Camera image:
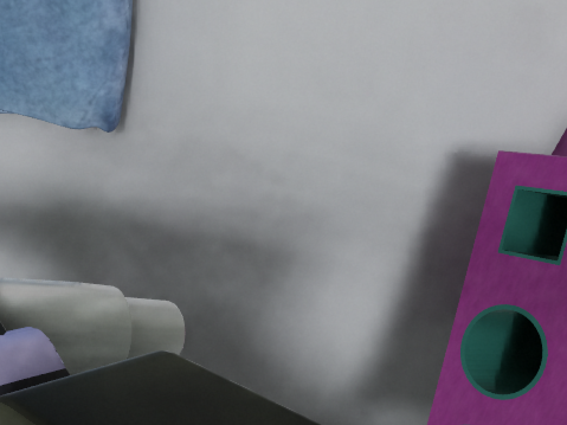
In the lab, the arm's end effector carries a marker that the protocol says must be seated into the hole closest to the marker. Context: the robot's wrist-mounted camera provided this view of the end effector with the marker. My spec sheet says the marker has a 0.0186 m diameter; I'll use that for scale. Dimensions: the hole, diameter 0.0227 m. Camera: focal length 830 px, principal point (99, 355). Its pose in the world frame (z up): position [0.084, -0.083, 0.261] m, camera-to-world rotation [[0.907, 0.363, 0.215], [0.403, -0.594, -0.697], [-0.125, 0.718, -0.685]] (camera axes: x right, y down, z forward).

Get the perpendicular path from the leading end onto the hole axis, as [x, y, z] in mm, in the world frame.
[0.8, -1.3, 1.6]
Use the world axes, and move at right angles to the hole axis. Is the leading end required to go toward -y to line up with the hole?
yes
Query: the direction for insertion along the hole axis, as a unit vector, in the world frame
[0.90, 0.00, -0.44]
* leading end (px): (168, 333)
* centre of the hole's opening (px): (501, 352)
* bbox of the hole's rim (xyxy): [464, 309, 542, 394]
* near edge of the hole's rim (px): (542, 353)
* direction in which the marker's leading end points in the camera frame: [0.88, 0.01, 0.48]
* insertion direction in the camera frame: [0.87, 0.01, 0.49]
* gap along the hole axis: 107.3 mm
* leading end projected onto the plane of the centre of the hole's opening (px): (501, 343)
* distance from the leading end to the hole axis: 2.2 mm
